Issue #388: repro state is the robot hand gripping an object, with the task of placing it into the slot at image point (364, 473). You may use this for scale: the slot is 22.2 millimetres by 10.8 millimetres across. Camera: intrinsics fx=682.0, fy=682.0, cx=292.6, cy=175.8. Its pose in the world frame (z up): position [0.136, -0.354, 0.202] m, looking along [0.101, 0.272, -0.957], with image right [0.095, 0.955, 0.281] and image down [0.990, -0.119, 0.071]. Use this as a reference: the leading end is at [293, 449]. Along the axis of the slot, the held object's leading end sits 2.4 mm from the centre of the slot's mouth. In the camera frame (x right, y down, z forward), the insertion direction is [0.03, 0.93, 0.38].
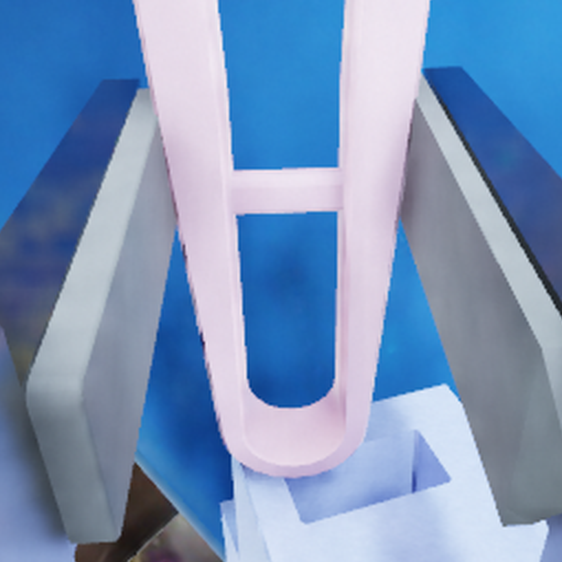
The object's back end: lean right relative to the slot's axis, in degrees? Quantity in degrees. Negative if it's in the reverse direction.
1
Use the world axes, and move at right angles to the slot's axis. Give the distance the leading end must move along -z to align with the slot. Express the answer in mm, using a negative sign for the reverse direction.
-4.9
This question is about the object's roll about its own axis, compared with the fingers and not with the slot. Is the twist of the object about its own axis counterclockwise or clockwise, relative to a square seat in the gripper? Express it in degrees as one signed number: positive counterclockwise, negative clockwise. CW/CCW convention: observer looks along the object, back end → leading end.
-1
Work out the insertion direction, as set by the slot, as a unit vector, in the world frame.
[0.96, 0.02, -0.29]
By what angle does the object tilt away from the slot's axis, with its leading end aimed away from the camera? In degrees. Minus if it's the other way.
8
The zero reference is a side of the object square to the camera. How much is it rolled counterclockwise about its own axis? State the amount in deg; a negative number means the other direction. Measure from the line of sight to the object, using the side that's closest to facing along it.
1
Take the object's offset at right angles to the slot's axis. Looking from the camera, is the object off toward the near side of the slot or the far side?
Far side
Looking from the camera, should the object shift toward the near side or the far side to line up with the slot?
Near side
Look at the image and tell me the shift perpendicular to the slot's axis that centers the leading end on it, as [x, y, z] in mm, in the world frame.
[1.3, 8.9, 4.9]
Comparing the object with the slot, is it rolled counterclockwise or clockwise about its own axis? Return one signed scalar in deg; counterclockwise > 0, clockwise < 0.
-16
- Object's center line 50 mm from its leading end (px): [285, 139]
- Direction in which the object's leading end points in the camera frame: [0.02, 0.87, 0.50]
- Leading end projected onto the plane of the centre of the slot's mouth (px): [294, 462]
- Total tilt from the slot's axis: 8 degrees
